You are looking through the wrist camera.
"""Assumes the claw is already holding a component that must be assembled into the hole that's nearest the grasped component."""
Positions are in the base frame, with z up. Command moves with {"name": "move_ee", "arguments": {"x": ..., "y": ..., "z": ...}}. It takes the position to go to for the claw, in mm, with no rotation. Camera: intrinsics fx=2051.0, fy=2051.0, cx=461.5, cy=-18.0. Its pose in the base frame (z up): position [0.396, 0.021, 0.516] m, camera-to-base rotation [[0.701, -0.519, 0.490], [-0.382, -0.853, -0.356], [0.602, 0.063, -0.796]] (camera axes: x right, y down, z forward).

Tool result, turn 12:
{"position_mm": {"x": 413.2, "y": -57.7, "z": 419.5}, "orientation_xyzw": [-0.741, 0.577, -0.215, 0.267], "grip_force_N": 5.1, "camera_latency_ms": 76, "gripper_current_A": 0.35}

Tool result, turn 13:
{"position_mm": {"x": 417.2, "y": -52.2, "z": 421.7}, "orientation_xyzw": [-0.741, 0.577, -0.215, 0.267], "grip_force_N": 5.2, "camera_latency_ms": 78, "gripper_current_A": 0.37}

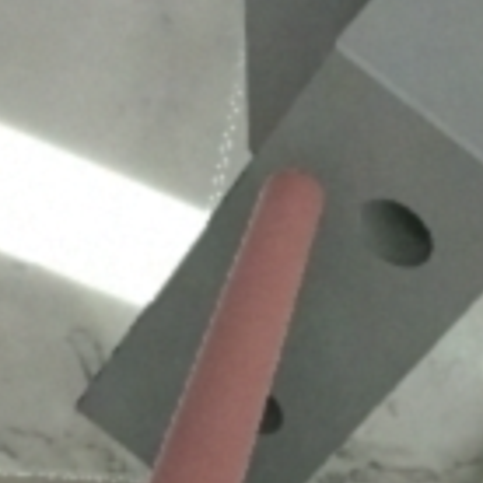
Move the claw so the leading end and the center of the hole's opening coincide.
{"name": "move_ee", "arguments": {"x": 421.6, "y": -59.4, "z": 424.2}}
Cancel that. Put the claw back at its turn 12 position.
{"name": "move_ee", "arguments": {"x": 413.2, "y": -57.7, "z": 419.5}}
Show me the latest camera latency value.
78 ms
